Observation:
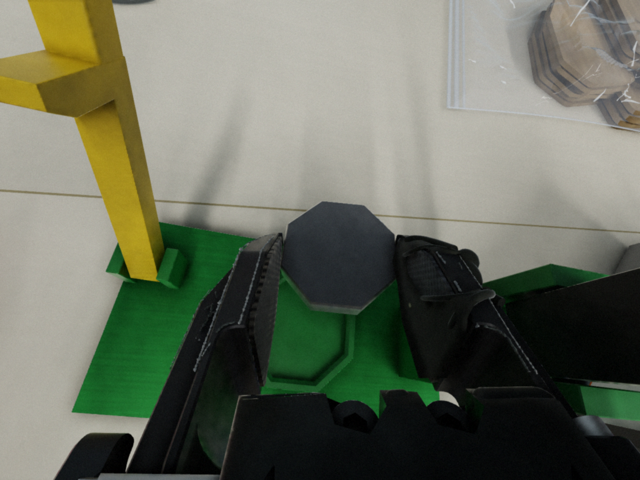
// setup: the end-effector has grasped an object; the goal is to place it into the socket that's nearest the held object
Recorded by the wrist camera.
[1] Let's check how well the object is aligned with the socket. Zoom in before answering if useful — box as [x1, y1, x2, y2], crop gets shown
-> [120, 120, 460, 460]
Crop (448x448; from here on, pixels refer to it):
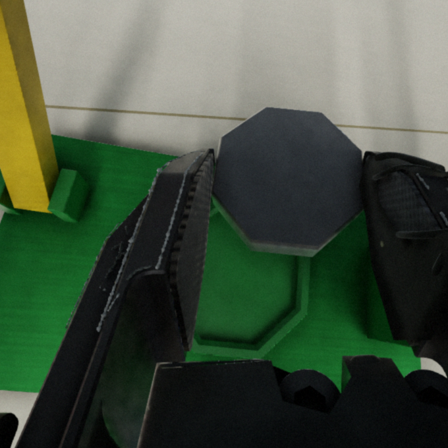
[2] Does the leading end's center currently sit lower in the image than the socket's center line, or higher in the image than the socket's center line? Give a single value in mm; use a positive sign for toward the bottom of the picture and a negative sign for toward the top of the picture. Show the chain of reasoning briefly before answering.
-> Leading end at x=286, y=185, socket at x=237, y=272
Gap along the axis ≈ 28.2 mm
Pushed straight in, it lands at x=267, y=206
Its miss has a component of 67.5 px toward the top of the picture
Scale that way ≈ 2.68 px/mm
Offset = 67.5 / 2.68 = 25.2 mm
So: -25.2
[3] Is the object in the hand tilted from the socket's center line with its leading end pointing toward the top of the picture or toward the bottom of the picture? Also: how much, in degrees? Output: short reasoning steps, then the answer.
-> Leading end at x=286, y=185
10 mm back along its center line: x=289, y=173
If it were straight, that would be at x=294, y=175
The difference has a component of 2.4 px toward the top of the picture
At about 3.19 px/mm, that's 2.4 / 3.19 = 0.8 mm
Its back end leans asin(0.8 / 10) = 5° that way, so its leading end points toward the bottom of the picture
So: Down, 5 deg
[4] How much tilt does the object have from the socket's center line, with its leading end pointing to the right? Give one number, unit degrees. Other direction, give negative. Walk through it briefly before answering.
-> Leading end at x=286, y=185
10 mm back along its center line: x=289, y=173
If it were straight, that would be at x=294, y=175
The difference has a component of 5.3 px to the left
At about 3.25 px/mm, that's 5.3 / 3.25 = 1.6 mm
Its back end leans asin(1.6 / 10) = 9° that way, so its leading end points to the right
So: 9
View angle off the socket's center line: 9 deg
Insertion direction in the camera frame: [-0.20, 0.36, 0.91]
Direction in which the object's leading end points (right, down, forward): [-0.04, 0.44, 0.90]
